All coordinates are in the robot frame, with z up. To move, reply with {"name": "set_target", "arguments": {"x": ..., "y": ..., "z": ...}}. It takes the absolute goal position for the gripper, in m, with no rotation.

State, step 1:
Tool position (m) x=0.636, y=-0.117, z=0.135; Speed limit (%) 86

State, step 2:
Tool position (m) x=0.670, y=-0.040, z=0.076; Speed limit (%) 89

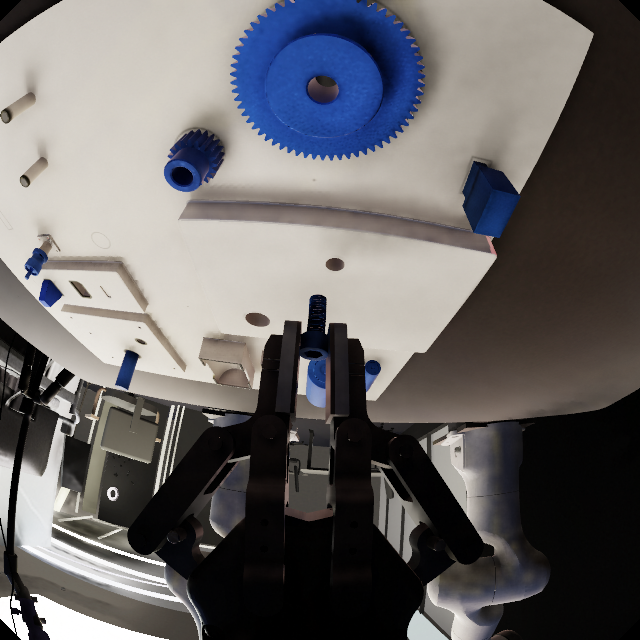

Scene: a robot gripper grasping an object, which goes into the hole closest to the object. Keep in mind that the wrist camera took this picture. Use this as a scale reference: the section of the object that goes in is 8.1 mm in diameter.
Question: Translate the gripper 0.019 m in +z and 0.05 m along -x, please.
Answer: {"name": "set_target", "arguments": {"x": 0.620, "y": -0.040, "z": 0.095}}
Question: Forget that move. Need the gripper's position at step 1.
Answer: x=0.636, y=-0.117, z=0.135
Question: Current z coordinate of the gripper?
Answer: 0.076 m
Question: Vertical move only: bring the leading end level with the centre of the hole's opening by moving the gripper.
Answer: {"name": "set_target", "arguments": {"x": 0.670, "y": -0.040, "z": 0.058}}
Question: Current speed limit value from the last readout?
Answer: 89%
